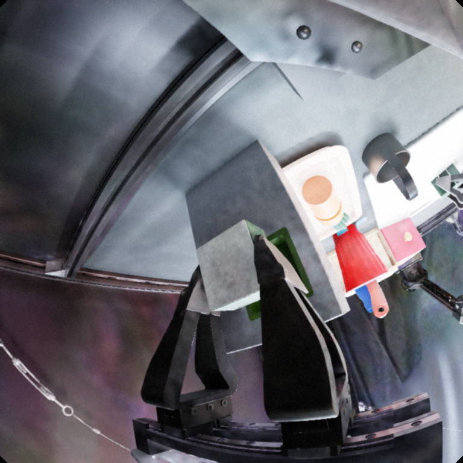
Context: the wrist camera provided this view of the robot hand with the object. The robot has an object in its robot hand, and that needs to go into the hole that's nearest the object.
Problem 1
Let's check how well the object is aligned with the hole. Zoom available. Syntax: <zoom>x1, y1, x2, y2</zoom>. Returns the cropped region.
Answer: <zoom>180, 220, 320, 360</zoom>
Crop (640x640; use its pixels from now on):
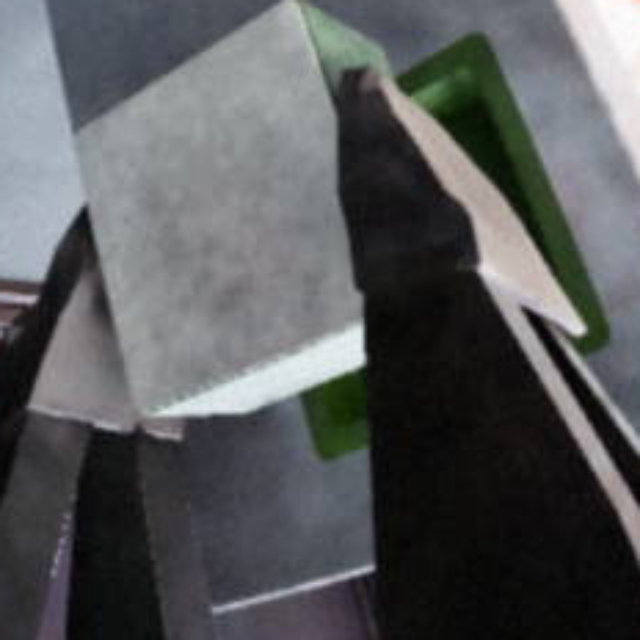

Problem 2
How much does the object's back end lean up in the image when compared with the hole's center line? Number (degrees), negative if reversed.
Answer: 0.0

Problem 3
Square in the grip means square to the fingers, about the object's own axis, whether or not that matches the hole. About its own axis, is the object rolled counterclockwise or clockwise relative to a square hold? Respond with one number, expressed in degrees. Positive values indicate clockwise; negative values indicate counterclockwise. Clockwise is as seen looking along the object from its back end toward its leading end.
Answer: -3.9

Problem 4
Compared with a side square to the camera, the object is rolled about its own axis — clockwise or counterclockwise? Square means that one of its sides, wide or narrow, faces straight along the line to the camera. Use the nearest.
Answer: Counterclockwise

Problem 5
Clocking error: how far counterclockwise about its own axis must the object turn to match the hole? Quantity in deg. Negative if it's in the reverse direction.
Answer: 0.5

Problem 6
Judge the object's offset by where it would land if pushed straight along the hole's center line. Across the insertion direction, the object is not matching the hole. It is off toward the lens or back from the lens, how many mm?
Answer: Back from the lens, 7 mm.

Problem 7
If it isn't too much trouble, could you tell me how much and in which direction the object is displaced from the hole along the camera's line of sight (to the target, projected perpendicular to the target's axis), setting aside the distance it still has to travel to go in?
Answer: 7 mm away from the camera

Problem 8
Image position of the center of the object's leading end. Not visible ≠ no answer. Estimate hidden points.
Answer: x=311, y=232

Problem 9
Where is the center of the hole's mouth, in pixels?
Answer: x=403, y=249

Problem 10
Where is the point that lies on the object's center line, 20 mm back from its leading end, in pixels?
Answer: x=218, y=211

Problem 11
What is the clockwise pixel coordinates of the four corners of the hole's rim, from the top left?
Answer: x=256, y=183, x=469, y=62, x=578, y=327, x=333, y=430

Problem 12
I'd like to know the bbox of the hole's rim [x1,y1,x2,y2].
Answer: [256, 62, 578, 430]

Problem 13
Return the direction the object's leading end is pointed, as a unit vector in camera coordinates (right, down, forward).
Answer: [0.59, 0.26, 0.77]

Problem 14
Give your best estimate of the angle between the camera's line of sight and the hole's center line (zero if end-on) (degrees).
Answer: 27.4°

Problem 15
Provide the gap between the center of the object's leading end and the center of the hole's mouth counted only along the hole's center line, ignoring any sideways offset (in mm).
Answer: 13 mm

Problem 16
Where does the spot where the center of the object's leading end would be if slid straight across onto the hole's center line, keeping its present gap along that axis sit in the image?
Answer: x=358, y=240

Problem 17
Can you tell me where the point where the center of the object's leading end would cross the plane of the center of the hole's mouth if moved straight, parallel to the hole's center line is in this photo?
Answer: x=359, y=242

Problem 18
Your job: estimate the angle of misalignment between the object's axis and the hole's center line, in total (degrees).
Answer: 0.1°

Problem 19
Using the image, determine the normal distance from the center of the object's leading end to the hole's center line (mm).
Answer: 7 mm
